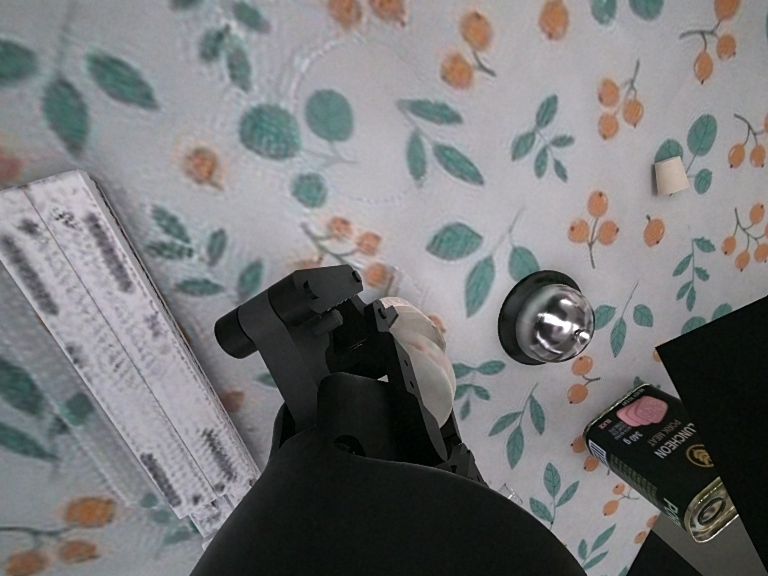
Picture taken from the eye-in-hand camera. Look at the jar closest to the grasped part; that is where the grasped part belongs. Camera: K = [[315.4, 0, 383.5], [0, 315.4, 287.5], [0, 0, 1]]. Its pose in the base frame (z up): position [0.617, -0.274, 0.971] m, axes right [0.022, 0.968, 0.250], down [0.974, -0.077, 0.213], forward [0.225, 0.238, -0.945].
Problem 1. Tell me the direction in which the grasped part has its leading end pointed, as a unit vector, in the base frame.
[-0.10, 0.53, -0.84]

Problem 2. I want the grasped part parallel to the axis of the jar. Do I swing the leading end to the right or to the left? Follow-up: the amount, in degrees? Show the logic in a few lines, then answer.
Leading end at (400, 377)
10 mm back along its center line: (395, 389)
If it were straight, that would be at (406, 387)
The difference has a component of 10.7 px to the left
At about 2.02 px/mm, that's 10.7 / 2.02 = 5.3 mm
Its tail end leans asin(5.3 / 10) = 32° that way, so its leading end points to the right
So: left, 32°

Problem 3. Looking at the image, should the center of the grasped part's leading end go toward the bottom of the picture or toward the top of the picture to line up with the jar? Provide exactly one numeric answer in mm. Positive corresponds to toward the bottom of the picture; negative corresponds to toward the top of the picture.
2.9

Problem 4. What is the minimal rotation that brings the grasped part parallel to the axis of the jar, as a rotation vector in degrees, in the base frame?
[-32, -6, 0]

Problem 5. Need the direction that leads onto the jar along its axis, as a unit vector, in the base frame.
[0.00, 0.00, -1.00]

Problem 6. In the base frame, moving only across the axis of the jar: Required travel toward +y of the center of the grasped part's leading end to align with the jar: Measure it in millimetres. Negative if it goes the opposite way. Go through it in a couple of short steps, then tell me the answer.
Move to the right ≈ 15.6 mm, along [0.02, 1.00, 0.00]
Move toward the bottom of the picture ≈ 2.9 mm, along [1.00, -0.02, 0.00]
y: 15.6 × 1.0 + 2.9 × -0.02 = 15.5 mm
So: 15.5

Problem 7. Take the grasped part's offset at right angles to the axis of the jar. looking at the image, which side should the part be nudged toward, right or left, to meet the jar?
right

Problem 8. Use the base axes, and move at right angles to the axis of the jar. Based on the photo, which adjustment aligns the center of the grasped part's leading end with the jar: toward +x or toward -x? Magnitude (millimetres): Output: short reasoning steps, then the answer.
Move to the right ≈ 15.6 mm, along [0.02, 1.00, 0.00]
Move toward the bottom of the picture ≈ 2.9 mm, along [1.00, -0.02, 0.00]
x: 15.6 × 0.02 + 2.9 × 1.0 = 3.2 mm
So: +x, 3.2 mm

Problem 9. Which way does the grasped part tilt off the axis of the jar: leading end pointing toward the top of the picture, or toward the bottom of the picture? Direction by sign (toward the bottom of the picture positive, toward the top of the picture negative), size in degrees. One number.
-6

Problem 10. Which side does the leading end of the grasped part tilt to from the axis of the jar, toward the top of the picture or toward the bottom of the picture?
up
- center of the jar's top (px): (409, 353)
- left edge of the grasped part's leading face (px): (350, 366)
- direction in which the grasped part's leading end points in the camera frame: [0.30, -0.32, 0.90]
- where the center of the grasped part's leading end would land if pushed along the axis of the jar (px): (384, 351)
